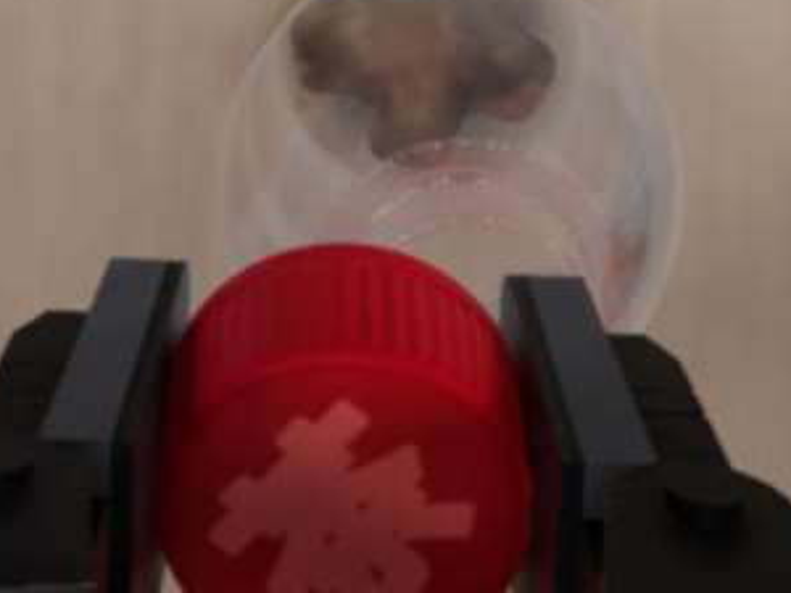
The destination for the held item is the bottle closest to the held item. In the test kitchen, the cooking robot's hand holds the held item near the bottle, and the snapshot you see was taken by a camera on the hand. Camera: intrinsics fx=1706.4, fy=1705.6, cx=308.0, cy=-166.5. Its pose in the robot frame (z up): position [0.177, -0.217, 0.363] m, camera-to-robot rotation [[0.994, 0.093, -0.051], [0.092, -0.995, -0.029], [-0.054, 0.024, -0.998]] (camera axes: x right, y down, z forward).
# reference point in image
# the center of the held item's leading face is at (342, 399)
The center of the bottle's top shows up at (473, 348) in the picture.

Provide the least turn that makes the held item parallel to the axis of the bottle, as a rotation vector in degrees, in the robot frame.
[-13, -3, 0]
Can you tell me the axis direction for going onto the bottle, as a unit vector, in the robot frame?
[0.00, 0.00, -1.00]
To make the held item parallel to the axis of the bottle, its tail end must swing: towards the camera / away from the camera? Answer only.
Towards
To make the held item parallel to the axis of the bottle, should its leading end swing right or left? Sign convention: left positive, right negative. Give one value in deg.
-1
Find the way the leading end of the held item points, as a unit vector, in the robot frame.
[-0.05, 0.23, -0.97]
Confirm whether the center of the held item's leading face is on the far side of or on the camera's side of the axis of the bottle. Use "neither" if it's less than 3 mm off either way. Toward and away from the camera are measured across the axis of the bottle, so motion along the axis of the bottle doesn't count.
neither
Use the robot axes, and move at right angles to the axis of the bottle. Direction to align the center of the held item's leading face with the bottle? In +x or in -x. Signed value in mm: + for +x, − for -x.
12
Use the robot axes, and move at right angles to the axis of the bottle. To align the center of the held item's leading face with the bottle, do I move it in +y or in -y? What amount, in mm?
1 mm +y
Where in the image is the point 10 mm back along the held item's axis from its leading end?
(341, 472)
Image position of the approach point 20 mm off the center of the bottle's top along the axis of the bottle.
(484, 429)
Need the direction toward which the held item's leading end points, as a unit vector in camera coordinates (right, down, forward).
[0.03, -0.25, 0.97]
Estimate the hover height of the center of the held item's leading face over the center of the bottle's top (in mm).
15
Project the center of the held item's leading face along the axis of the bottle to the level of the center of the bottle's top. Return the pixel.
(348, 342)
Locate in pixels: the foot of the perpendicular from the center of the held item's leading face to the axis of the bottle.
(481, 406)
